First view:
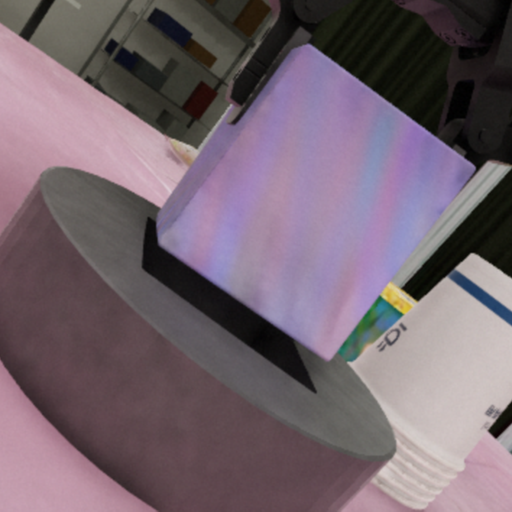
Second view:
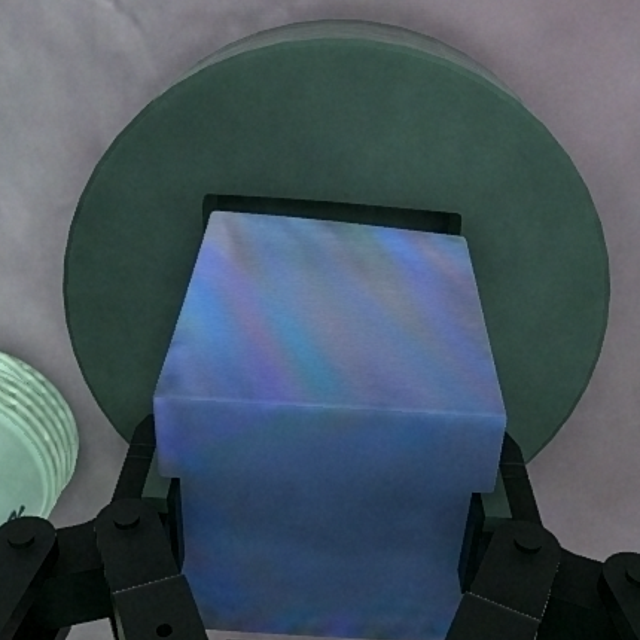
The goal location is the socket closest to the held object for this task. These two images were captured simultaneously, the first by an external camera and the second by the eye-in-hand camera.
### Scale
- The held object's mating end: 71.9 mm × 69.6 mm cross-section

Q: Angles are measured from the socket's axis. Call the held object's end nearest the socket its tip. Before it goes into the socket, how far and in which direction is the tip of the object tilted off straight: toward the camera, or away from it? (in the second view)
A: 5° toward the camera
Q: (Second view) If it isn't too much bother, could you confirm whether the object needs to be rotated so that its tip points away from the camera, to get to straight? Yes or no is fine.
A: Yes
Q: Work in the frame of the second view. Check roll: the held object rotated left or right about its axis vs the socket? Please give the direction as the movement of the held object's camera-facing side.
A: right
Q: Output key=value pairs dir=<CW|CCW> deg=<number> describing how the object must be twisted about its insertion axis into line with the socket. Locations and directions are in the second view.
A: dir=CCW deg=2
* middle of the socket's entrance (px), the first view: (222, 294)
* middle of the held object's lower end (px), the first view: (231, 279)
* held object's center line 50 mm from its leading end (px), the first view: (313, 167)
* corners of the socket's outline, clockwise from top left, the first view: (147, 216), (283, 314), (317, 395), (136, 266)
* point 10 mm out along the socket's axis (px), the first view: (239, 273)
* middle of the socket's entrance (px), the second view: (326, 324)
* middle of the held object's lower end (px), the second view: (328, 334)
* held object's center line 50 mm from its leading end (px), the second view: (327, 448)
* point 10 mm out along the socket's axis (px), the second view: (325, 339)
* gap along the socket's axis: 6 mm
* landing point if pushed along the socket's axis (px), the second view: (329, 324)
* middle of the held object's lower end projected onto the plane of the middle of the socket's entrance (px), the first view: (220, 293)
